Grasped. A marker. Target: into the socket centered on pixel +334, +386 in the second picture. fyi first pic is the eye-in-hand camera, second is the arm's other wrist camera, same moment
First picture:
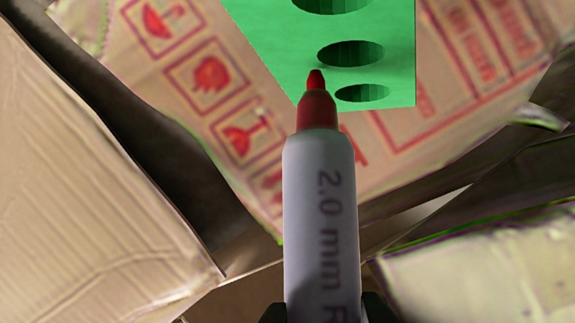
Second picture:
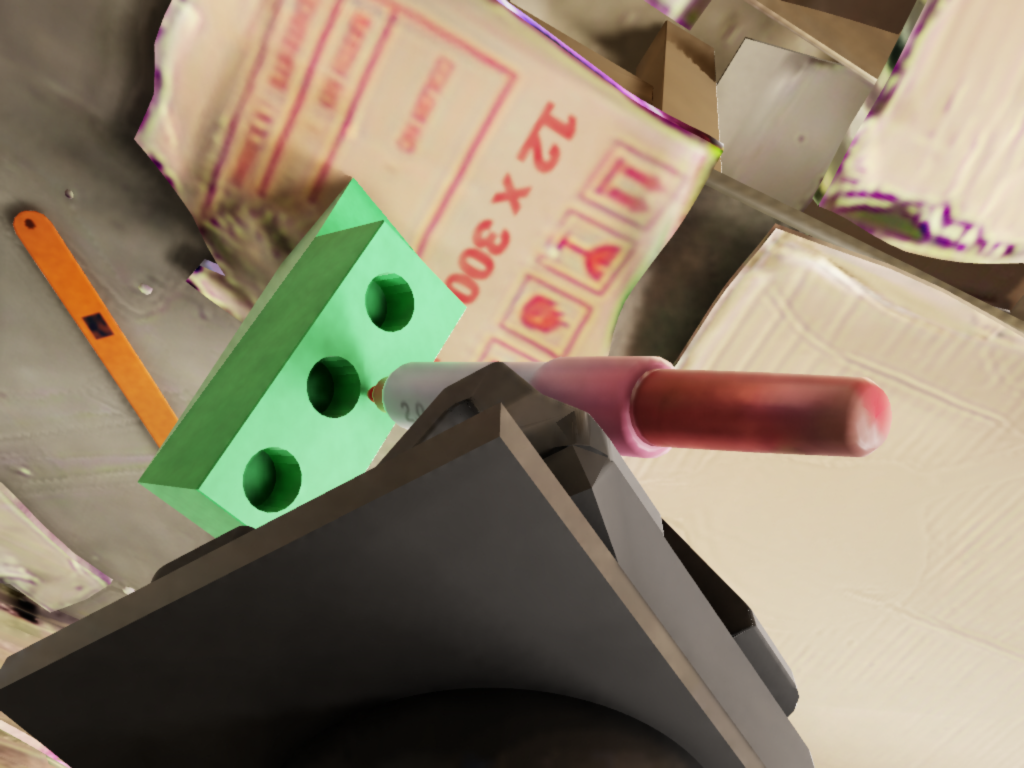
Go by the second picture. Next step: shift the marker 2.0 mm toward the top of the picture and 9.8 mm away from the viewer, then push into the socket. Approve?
No. That move goes the wrong way. Tilt the marker's rear end 2° toward the top of the picture and 3° away from the viewer, pivoting on its leading end. Shift the marker 2.0 mm toward the top of the picture and 9.8 mm toward the viewer. Then guide it straight in.
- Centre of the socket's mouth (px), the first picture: (351, 54)
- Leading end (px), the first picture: (315, 69)
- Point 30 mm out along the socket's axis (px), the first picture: (356, 188)
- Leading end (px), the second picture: (370, 393)
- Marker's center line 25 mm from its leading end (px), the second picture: (426, 396)
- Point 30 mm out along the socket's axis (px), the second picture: (406, 384)
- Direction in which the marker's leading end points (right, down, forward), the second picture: [-0.62, -0.02, 0.78]
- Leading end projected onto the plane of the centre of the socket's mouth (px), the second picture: (368, 394)
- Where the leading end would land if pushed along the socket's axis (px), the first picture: (315, 65)
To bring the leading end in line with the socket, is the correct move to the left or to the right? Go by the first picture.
Right
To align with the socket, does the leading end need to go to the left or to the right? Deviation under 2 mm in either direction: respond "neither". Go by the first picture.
Right
